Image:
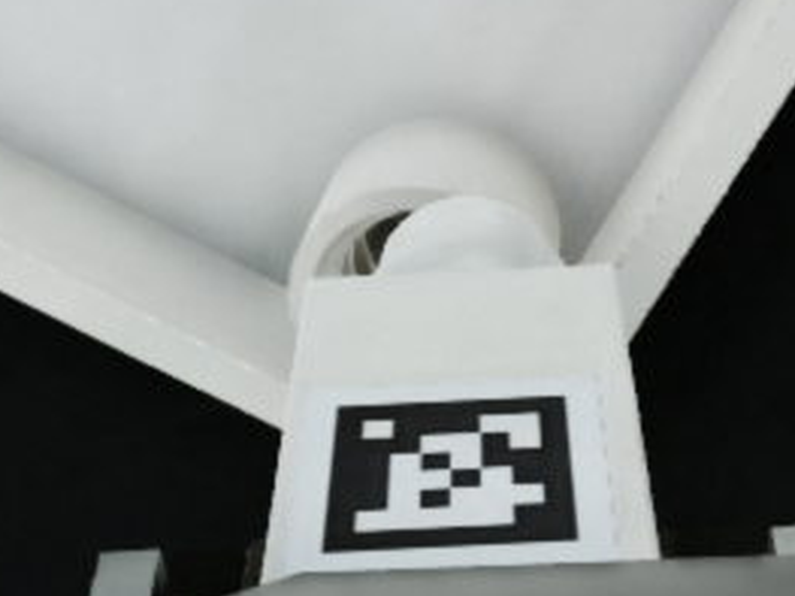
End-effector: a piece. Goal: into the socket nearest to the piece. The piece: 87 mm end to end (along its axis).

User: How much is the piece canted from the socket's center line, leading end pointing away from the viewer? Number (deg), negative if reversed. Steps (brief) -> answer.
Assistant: Leading end at (467, 270)
50 mm back along its center line: (470, 552)
If it were straight, that would be at (405, 503)
The difference has a component of 32.0 px away from the viewer
At about 9.47 px/mm, that's 32.0 / 9.47 = 3.4 mm
Its back end leans asin(3.4 / 50) = 4° that way, so its leading end points toward the viewer
Final answer: -4

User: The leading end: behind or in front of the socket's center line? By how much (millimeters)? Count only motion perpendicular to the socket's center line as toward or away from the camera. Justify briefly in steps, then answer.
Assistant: Leading end at (467, 270), socket at (410, 299)
Gap along the axis ≈ 12.0 mm
Pushed straight in, it lands at (478, 229)
Its miss has a component of 87.0 px toward the viewer
Scale that way ≈ 7.46 px/mm
Offset = 87.0 / 7.46 = 11.7 mm
Final answer: 11.7 mm in front

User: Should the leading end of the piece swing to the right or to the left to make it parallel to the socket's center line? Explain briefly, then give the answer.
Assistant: Leading end at (467, 270)
50 mm back along its center line: (470, 552)
If it were straight, that would be at (405, 503)
The difference has a component of 76.8 px to the right
At about 11.29 px/mm, that's 76.8 / 11.29 = 6.8 mm
Its back end leans asin(6.8 / 50) = 8° that way, so its leading end points to the left
Final answer: Right
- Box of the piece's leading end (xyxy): [379, 191, 555, 344]
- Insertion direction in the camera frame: [0.07, -0.46, 0.88]
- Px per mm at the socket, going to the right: 8.2
